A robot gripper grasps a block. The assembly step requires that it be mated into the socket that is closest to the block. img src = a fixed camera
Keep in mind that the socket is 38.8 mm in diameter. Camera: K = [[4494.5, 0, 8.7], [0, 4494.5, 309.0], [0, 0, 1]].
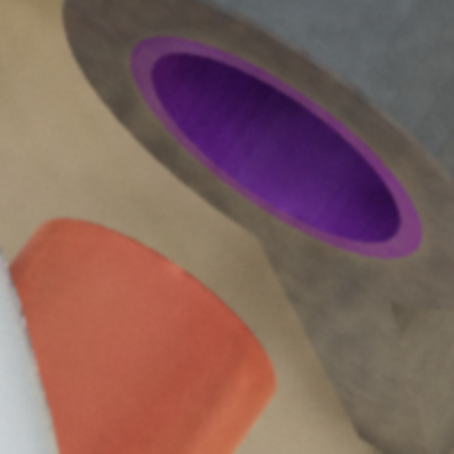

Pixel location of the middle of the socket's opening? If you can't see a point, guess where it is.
(274, 149)

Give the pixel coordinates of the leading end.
(156, 310)

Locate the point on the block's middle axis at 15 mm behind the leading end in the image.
(91, 399)

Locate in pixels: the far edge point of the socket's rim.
(246, 189)

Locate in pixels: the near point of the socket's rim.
(305, 106)

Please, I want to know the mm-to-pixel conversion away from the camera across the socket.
2.6

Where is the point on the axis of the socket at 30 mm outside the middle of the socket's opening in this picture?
(147, 327)

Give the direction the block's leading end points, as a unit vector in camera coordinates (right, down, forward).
[0.56, -0.76, 0.33]

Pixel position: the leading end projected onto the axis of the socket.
(157, 312)

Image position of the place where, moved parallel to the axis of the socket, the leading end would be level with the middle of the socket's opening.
(273, 147)

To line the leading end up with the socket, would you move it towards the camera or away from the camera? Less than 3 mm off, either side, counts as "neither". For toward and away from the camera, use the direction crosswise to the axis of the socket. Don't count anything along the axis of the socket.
neither

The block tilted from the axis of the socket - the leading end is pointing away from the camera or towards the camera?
away

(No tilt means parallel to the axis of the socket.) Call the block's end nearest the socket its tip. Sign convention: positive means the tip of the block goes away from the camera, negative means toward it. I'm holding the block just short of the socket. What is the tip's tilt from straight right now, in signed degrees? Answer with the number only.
3
